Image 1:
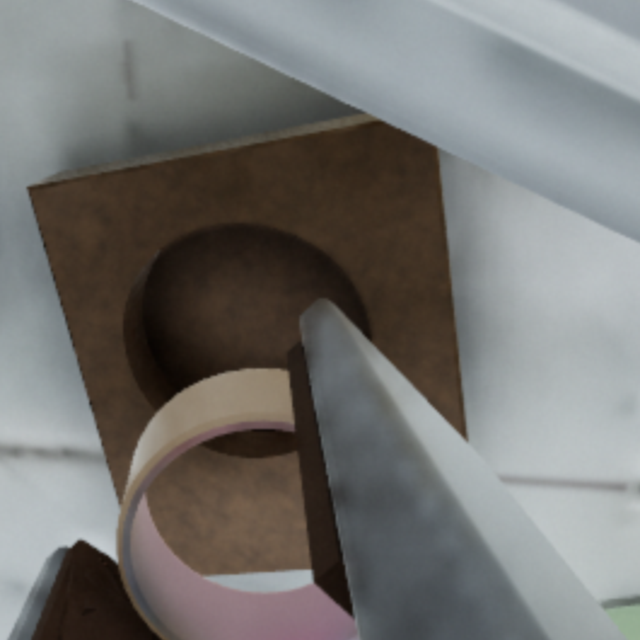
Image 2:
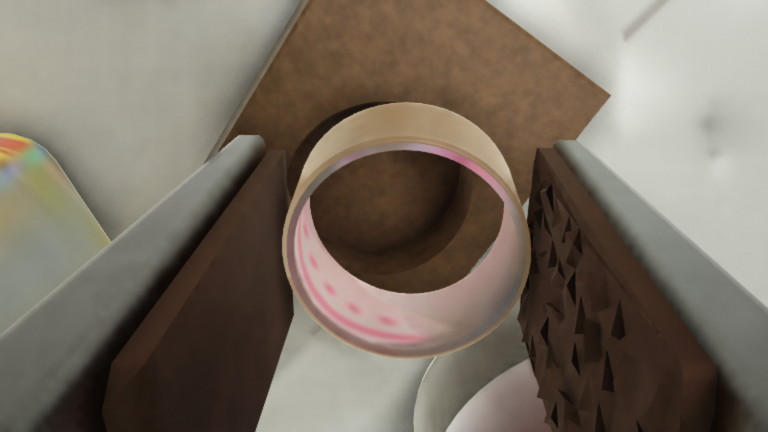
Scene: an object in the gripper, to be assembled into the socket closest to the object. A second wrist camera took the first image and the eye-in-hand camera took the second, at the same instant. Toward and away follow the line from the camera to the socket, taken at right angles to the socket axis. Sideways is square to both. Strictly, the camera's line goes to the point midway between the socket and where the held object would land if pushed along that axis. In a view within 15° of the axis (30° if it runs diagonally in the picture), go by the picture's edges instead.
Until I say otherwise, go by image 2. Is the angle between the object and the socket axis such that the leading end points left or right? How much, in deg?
right, 9 degrees

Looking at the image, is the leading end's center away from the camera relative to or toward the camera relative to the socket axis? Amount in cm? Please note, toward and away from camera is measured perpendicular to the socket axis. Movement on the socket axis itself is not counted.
toward, 1.04 cm

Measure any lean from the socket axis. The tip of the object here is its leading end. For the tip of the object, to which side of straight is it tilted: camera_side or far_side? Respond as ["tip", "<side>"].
["tip", "far_side"]

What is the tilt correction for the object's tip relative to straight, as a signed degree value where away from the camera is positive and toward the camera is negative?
-6°
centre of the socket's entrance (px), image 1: (244, 344)
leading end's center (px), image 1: (263, 488)
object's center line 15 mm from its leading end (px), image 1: (263, 545)
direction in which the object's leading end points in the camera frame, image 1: [0.02, -0.37, 0.93]
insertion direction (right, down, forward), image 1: [0.18, -0.45, 0.87]
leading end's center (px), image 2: (405, 209)
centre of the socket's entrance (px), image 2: (380, 194)
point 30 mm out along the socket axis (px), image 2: (406, 274)
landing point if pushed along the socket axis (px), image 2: (378, 142)
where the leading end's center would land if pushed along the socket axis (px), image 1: (296, 394)
